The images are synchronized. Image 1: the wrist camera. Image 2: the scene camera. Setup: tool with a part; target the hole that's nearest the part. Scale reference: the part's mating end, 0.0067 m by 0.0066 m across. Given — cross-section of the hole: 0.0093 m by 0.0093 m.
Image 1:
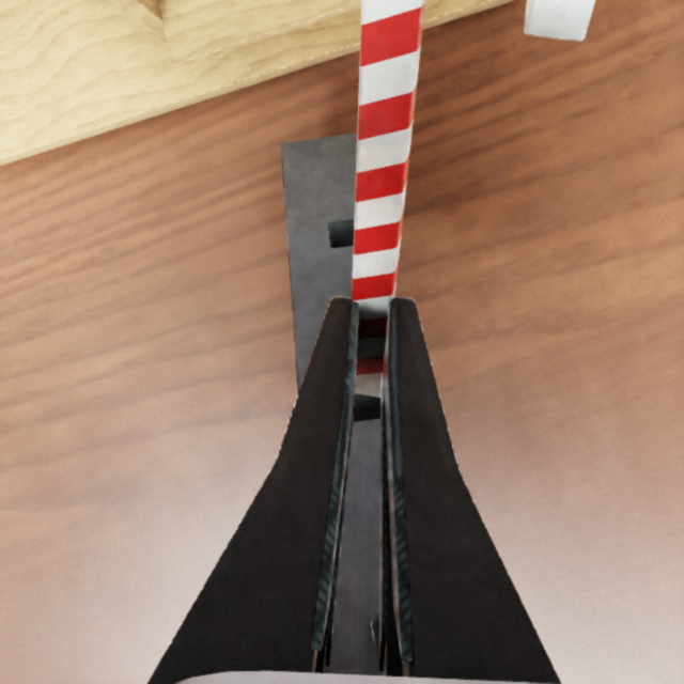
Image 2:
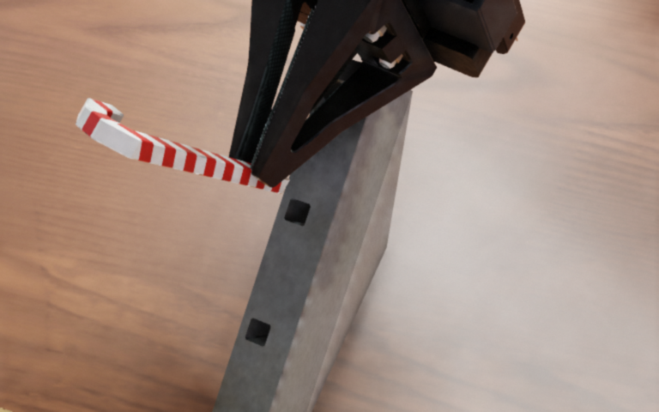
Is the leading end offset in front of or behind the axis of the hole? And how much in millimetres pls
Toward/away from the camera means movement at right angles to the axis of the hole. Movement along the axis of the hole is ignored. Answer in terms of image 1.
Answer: in front, 9.7 mm

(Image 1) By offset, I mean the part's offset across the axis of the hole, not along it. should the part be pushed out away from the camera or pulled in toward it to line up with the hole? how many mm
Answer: pushed out away from the camera, 9.7 mm

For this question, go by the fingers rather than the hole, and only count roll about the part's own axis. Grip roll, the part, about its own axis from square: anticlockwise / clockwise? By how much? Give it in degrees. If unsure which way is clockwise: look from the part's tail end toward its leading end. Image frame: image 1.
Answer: clockwise, 8 degrees

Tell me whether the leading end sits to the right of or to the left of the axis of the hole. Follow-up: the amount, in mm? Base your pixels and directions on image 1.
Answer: right, 0.5 mm

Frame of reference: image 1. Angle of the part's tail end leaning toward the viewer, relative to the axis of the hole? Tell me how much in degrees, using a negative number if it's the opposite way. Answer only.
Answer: -1

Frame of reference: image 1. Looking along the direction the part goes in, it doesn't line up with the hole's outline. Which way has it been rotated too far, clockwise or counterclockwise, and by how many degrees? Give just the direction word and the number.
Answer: clockwise 16

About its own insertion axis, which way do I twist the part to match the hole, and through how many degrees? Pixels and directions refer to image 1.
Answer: Counterclockwise, through 16 degrees.

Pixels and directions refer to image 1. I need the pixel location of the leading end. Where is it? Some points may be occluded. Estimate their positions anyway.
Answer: (367, 382)

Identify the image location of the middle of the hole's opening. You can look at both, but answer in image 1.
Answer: (368, 401)

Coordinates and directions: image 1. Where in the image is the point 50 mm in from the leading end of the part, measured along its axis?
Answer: (381, 190)

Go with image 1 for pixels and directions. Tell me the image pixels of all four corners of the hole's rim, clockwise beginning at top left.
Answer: (345, 386), (386, 381), (391, 417), (349, 422)

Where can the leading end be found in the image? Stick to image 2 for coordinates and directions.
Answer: (280, 182)

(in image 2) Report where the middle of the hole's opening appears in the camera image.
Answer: (297, 212)

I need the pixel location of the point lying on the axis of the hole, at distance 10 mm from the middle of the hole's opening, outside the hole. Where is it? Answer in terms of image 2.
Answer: (287, 210)

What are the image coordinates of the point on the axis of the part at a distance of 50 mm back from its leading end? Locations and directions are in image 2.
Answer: (205, 163)

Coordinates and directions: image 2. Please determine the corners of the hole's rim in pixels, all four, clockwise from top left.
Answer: (290, 197), (311, 204), (303, 226), (283, 219)

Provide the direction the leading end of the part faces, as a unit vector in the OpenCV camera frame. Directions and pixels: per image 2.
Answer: [0.44, 0.10, 0.89]

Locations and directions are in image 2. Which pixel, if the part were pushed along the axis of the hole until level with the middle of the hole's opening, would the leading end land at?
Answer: (304, 189)

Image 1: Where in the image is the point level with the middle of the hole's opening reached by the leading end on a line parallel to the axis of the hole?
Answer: (374, 440)
